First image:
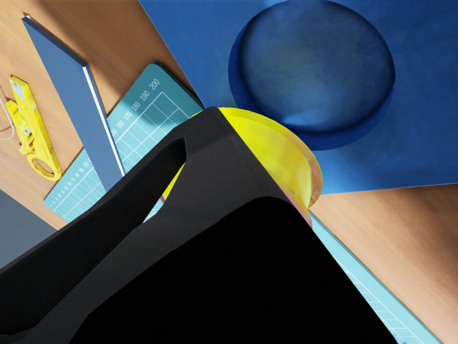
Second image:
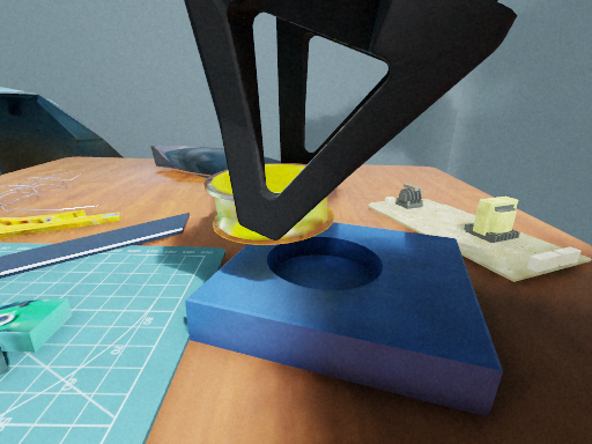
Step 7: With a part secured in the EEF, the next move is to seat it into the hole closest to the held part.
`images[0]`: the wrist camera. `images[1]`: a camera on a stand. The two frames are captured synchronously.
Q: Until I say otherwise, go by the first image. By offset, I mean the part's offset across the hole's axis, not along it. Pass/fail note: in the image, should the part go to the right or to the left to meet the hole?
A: To the right

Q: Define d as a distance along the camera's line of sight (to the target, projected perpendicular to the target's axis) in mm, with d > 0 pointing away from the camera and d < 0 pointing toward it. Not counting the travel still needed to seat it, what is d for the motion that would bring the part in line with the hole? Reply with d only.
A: -22

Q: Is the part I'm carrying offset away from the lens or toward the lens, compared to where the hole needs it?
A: It's offset away from the lens.

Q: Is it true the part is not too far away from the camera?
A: No

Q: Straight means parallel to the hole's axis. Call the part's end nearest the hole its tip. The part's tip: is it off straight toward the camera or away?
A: Toward, by 5°.

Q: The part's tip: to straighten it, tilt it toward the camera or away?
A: Away, by 5°.

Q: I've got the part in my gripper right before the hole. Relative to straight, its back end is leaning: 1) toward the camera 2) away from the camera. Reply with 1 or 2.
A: 2
